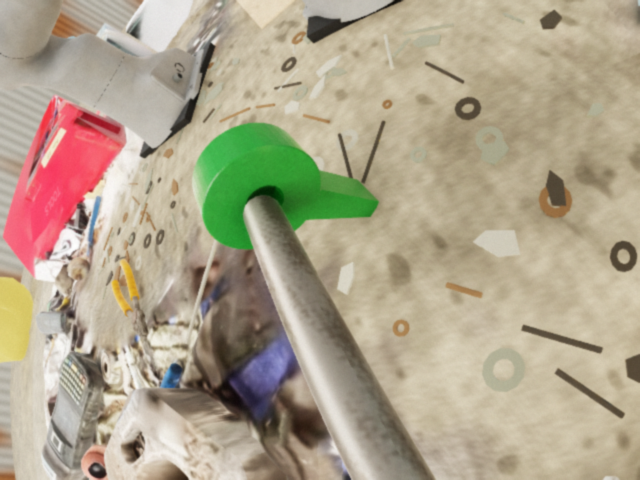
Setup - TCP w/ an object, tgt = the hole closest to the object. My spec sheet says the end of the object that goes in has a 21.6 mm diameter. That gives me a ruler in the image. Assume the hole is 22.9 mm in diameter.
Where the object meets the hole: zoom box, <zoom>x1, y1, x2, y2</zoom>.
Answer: <zoom>170, 120, 360, 310</zoom>
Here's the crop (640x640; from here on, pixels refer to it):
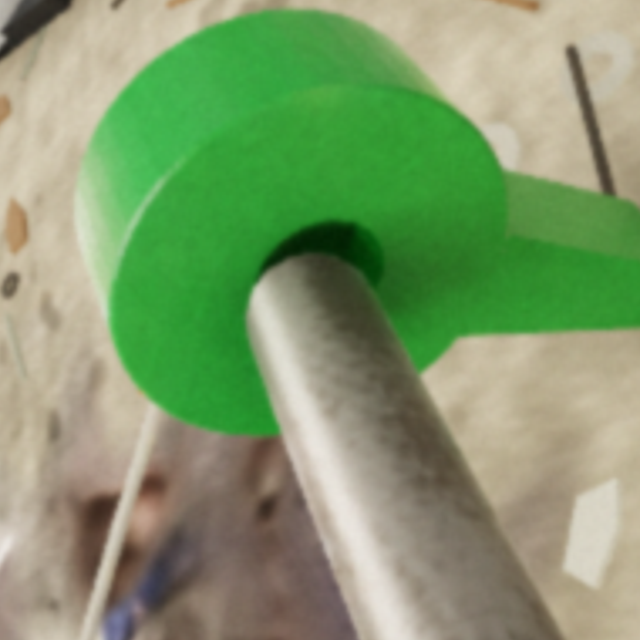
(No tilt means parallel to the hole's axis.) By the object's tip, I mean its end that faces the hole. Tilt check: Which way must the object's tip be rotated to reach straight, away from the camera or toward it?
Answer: The tip must be rotated 9° toward the camera.
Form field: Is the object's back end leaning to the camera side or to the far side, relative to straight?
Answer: The back end leans 9° to the camera side.
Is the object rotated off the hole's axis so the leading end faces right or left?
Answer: Right
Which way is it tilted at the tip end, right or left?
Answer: right
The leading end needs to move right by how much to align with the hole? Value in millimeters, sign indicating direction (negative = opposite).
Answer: 4.3
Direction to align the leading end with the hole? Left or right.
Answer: Right
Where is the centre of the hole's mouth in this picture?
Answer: (320, 278)
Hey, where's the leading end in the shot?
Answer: (306, 305)
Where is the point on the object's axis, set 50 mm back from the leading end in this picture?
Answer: (397, 505)
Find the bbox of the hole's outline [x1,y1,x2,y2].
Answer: [255, 220, 383, 332]
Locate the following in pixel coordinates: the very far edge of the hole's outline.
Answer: (345, 321)
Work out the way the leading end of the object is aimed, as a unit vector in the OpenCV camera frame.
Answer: [-0.37, -0.59, 0.72]
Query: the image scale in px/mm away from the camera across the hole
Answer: 4.4
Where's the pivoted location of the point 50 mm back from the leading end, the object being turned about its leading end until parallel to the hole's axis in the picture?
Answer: (435, 524)
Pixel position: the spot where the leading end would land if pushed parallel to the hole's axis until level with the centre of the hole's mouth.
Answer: (301, 295)
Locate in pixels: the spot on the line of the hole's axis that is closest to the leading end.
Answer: (326, 287)
